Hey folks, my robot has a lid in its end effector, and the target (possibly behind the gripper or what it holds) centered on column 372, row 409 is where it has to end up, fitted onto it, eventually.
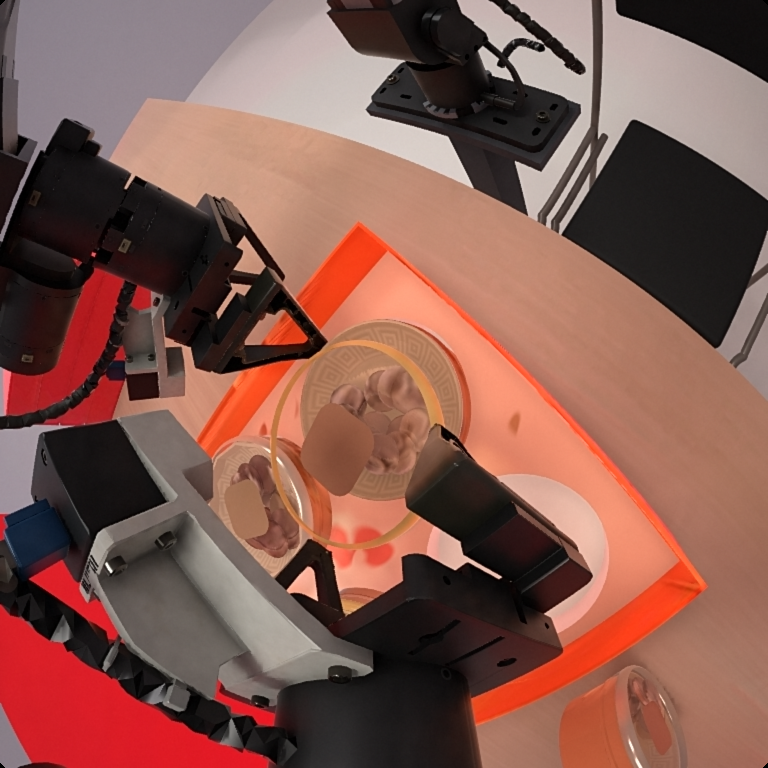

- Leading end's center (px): [354, 444]
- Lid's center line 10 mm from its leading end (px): [343, 443]
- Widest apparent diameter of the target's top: 181 px
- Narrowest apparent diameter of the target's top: 161 px
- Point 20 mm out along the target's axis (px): [354, 409]
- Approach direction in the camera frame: [0.44, 0.08, 0.89]
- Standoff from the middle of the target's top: 15.6 mm
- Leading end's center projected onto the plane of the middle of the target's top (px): [367, 442]

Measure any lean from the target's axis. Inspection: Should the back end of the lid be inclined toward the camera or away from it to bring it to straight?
The back end should be inclined 4.7° toward the camera.

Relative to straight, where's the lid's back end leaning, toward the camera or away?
It's leaning away from the camera.

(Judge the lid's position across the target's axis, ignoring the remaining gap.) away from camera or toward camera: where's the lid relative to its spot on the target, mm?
away from camera, 3.9 mm

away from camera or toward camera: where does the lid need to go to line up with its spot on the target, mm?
toward camera, 3.9 mm

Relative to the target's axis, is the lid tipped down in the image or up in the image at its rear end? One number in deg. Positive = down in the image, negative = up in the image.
-6.2

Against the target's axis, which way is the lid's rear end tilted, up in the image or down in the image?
Up

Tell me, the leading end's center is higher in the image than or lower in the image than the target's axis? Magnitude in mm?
Lower, 19.4 mm

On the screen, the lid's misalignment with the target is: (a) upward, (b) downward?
(b) downward
